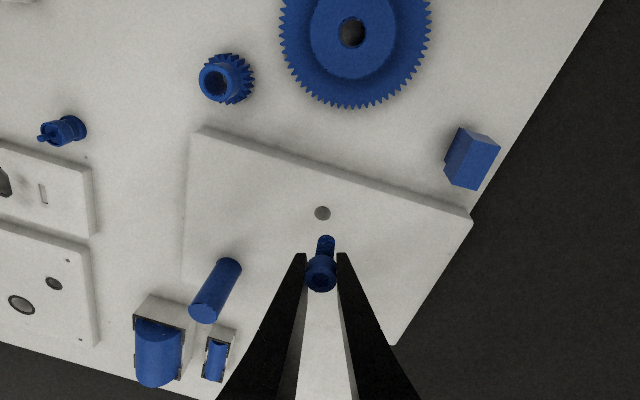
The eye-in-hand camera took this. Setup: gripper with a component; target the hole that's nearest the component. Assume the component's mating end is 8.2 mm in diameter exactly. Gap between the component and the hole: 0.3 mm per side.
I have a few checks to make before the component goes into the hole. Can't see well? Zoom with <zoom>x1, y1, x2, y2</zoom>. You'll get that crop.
<zoom>290, 170, 400, 280</zoom>
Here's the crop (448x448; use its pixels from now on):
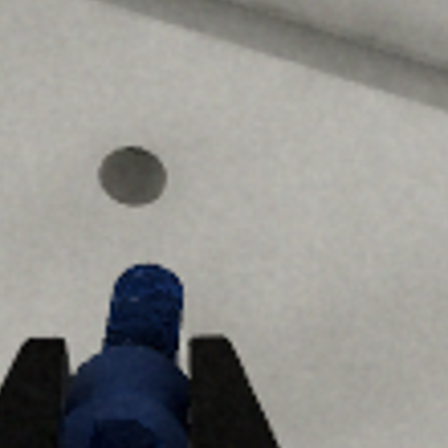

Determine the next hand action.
Tilt the component's rear end 5° further from the camera, pivoting on its leading end. Shift the component 4.7 mm to the left. Then slide it straight in.
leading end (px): [148, 290]
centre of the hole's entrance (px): [132, 177]
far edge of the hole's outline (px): [127, 205]
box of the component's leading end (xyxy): [113, 259, 184, 321]
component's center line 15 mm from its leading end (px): [137, 364]
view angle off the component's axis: 31°
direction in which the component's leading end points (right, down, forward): [0.10, -0.39, 0.92]
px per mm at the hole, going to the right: 7.6
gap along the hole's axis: 24.0 mm
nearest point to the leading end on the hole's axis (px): [108, 282]
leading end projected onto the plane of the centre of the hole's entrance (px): [167, 184]
